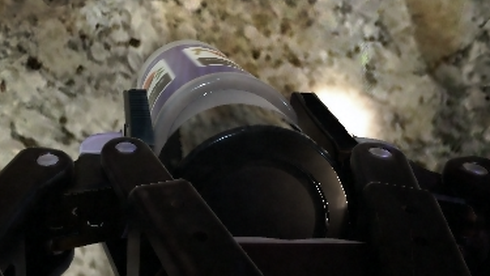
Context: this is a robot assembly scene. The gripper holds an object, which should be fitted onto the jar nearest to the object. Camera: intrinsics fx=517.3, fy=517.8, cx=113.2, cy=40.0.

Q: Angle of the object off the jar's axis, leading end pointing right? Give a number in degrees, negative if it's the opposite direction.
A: 0.2

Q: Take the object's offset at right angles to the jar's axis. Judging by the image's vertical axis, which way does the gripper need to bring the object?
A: Up

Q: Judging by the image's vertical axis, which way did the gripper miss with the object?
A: Down

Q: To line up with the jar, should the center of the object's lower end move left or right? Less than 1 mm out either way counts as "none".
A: Right

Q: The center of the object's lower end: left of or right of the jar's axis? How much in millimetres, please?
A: Left, 3 mm

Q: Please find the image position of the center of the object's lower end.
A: (235, 184)

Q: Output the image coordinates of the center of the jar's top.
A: (245, 175)

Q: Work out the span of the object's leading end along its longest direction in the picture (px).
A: 166 px

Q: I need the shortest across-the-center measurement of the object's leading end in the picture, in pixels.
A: 158 px

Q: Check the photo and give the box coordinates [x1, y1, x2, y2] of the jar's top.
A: [173, 105, 316, 242]

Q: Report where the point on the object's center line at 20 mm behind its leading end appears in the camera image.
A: (256, 218)

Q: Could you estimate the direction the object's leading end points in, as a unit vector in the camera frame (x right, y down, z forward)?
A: [-0.01, -0.11, 0.99]

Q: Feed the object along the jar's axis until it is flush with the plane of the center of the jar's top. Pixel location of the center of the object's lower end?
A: (234, 184)
